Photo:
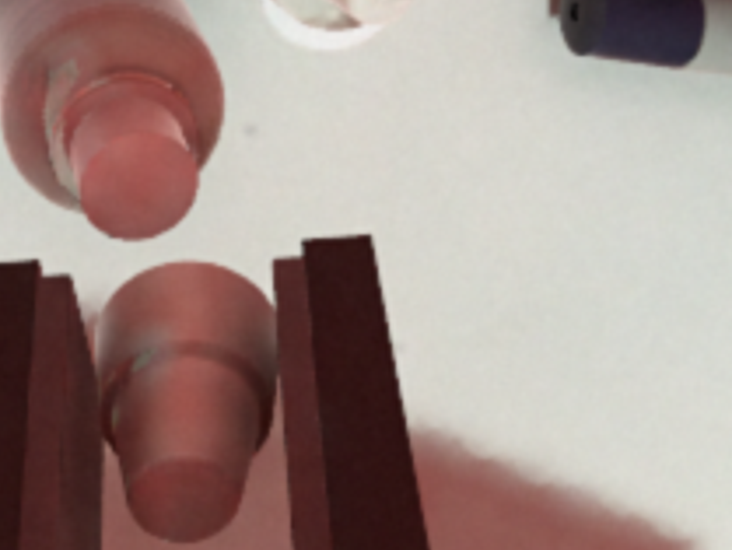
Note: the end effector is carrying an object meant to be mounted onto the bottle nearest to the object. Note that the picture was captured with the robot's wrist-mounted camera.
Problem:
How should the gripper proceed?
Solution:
Tilt the object's tail end 12° to the right, pivoting on its leading end. Shift the object 7.1 mm toward the viewer. Then slide it straight on.
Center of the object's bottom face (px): [188, 338]
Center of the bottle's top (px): [139, 187]
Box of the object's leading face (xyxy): [95, 257, 281, 415]
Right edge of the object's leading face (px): [279, 316]
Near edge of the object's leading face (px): [164, 259]
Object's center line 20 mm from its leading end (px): [184, 470]
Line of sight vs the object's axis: 36°
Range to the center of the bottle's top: 16.7 cm
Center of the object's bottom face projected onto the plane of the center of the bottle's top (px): [156, 236]
